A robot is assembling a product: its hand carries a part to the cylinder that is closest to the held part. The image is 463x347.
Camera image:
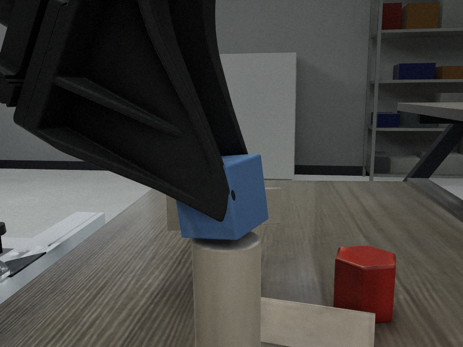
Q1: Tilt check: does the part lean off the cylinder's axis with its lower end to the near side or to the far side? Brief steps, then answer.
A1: Lower end at (226,228)
10 mm back along its center line: (223,205)
If it were straight, that would be at (226,205)
The difference has a component of 0.3 px to the far side
At about 0.62 px/mm, that's 0.3 / 0.62 = 0.5 mm
Its top leans asin(0.5 / 10) = 3° that way, so its lower end points to the near side
=> Near side
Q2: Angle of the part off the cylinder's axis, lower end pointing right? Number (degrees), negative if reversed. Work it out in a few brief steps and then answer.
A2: Lower end at (226,228)
10 mm back along its center line: (223,205)
If it were straight, that would be at (226,205)
The difference has a component of 2.9 px left
At about 2.35 px/mm, that's 2.9 / 2.35 = 1.2 mm
Its top leans asin(1.2 / 10) = 7° that way, so its lower end points right
=> 7
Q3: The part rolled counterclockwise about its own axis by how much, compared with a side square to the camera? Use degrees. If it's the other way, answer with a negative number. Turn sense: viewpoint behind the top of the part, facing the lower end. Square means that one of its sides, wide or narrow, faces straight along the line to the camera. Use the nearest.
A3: -32
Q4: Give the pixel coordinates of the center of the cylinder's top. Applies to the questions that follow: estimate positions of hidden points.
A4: (226,237)
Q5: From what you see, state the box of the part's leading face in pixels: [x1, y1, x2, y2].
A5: [180, 217, 269, 240]
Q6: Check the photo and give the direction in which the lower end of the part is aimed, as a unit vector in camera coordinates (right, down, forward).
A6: [0.13, 0.98, 0.15]
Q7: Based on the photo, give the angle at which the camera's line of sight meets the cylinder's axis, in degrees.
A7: 71°
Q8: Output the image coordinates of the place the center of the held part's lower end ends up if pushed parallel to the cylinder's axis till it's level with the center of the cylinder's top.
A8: (226,237)
